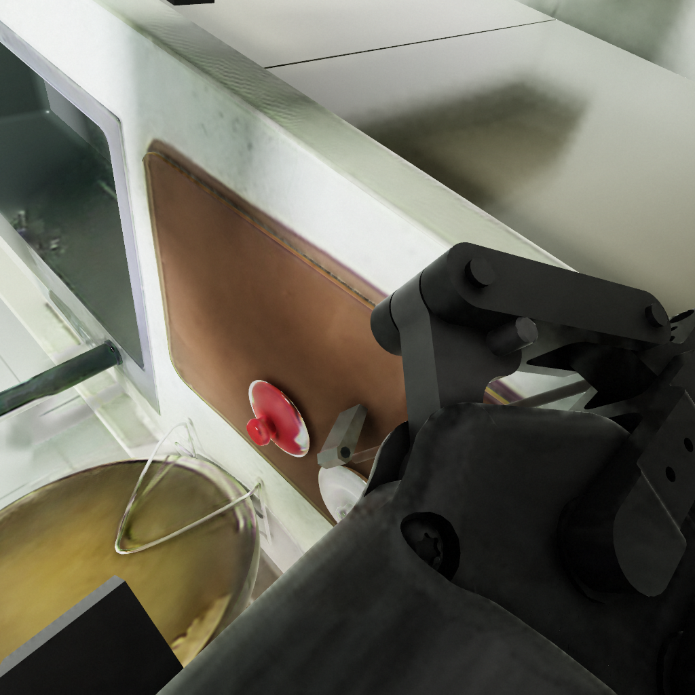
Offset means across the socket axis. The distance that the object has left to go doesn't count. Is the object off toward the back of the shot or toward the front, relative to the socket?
Toward the front
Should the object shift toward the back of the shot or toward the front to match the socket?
Toward the back
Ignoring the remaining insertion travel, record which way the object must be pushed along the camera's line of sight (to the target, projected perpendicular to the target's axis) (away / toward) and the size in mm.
Away, 4.9 mm
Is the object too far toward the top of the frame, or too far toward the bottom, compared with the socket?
Too far toward the bottom
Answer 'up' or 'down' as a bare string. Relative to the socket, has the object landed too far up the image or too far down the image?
down
